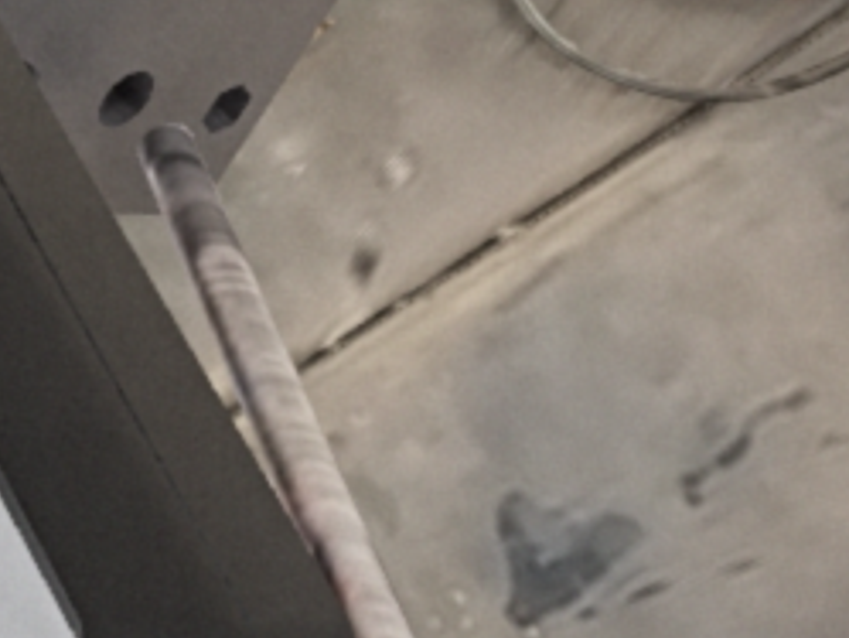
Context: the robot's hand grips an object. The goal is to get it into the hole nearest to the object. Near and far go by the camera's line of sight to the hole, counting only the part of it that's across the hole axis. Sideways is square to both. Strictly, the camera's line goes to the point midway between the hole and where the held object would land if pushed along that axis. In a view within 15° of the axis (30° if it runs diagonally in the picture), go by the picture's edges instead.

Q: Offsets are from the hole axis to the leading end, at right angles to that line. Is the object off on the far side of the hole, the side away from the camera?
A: Yes

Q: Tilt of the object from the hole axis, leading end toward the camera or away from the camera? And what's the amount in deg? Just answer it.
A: 18° away

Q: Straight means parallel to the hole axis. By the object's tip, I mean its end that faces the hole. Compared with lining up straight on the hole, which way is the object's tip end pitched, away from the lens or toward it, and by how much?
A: Away from the lens, 18°

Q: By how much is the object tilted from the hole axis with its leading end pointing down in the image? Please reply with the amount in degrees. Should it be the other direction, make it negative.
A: -15

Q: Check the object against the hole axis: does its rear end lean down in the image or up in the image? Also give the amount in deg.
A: 15° down
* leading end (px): [165, 145]
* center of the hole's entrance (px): [126, 99]
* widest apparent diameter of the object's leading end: 57 px
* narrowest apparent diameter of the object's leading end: 41 px
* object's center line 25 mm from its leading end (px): [227, 290]
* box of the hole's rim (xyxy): [98, 71, 153, 126]
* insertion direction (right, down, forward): [-0.60, -0.63, 0.50]
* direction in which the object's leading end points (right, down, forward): [-0.25, -0.66, 0.70]
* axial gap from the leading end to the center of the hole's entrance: 6.6 mm
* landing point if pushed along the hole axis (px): [131, 111]
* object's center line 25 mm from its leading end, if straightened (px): [301, 281]
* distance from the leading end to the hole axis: 2.9 mm
